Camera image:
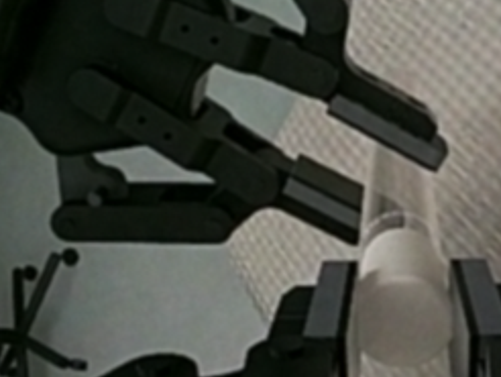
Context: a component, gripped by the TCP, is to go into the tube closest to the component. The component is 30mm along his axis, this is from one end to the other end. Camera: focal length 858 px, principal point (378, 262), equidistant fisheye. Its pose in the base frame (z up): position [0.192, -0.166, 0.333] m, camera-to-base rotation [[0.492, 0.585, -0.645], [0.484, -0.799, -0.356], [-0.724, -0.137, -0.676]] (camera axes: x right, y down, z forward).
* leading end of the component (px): (401, 261)
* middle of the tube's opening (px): (399, 250)
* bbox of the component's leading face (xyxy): [363, 226, 438, 295]
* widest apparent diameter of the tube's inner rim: 72 px
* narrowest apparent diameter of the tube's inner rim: 66 px
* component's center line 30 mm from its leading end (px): (403, 325)
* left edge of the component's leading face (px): (363, 262)
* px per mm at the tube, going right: 4.1
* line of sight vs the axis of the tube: 23°
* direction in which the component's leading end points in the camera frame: [0.01, -0.39, 0.92]
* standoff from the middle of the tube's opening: 23.8 mm
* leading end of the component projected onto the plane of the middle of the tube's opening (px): (400, 222)

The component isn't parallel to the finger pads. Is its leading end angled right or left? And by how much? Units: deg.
0°

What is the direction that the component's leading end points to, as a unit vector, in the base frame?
[-0.82, -0.01, -0.58]

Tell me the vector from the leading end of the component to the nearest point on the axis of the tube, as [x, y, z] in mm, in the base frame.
[2.0, -6.4, -2.8]

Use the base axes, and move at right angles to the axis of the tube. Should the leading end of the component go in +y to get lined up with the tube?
no

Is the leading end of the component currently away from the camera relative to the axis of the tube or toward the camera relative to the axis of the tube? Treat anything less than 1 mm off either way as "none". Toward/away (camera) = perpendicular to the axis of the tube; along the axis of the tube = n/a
toward

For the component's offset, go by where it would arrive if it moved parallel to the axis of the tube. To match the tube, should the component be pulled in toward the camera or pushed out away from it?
Pushed out

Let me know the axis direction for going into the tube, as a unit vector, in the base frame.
[-0.82, 0.00, -0.58]

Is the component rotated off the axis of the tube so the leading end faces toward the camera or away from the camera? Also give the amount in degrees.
0°
